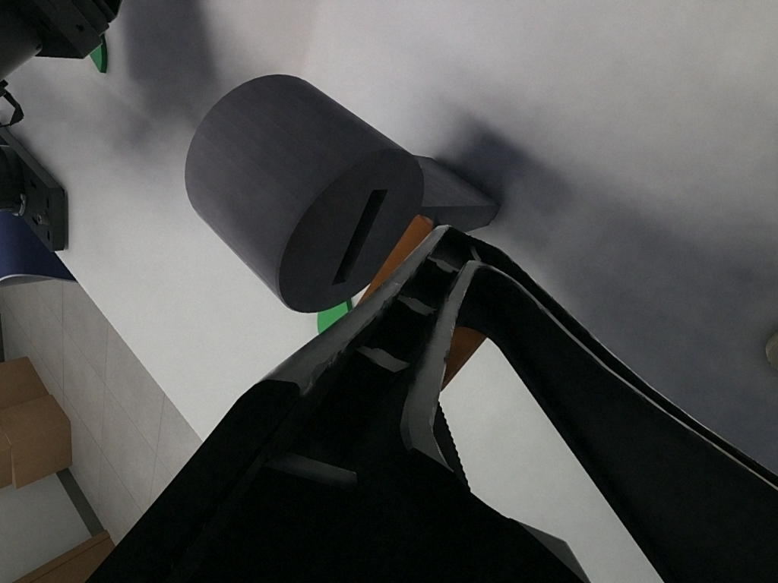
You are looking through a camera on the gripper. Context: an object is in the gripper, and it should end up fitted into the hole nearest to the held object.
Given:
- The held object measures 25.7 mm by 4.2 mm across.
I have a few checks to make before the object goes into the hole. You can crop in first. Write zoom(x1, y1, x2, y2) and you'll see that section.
zoom(240, 100, 570, 430)
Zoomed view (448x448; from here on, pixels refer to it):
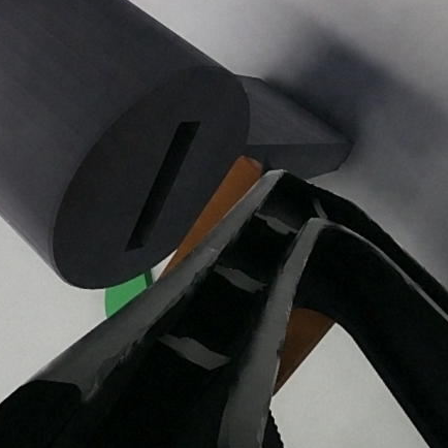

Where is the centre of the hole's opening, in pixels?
[160, 189]

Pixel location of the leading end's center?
[201, 223]

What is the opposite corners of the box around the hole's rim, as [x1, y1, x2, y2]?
[123, 121, 201, 252]

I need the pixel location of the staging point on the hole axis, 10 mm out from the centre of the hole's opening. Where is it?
[200, 223]

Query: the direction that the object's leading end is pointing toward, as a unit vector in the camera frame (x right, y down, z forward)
[-0.64, -0.64, 0.43]

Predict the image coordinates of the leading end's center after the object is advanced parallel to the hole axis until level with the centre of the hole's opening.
[145, 176]

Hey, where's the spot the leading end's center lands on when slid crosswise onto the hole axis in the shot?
[213, 234]

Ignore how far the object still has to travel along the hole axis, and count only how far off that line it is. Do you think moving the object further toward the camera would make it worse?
Yes

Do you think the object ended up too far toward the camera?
Yes

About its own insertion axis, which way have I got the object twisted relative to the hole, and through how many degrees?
Clockwise, through 11 degrees.

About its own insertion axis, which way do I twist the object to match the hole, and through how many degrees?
Counterclockwise, through 11 degrees.

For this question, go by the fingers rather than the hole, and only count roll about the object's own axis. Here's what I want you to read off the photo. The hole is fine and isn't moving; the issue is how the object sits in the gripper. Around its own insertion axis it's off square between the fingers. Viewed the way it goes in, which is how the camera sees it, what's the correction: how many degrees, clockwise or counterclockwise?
12 degrees counterclockwise

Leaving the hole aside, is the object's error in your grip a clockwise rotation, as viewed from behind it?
Yes

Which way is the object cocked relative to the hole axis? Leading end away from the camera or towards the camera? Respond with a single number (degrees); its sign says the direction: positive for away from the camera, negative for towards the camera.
4

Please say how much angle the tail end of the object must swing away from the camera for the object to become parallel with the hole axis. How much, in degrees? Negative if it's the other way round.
4

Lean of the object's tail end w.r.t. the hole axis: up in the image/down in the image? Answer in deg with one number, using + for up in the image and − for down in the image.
-3

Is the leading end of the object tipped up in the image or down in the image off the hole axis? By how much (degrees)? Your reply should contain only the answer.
Up, 3°
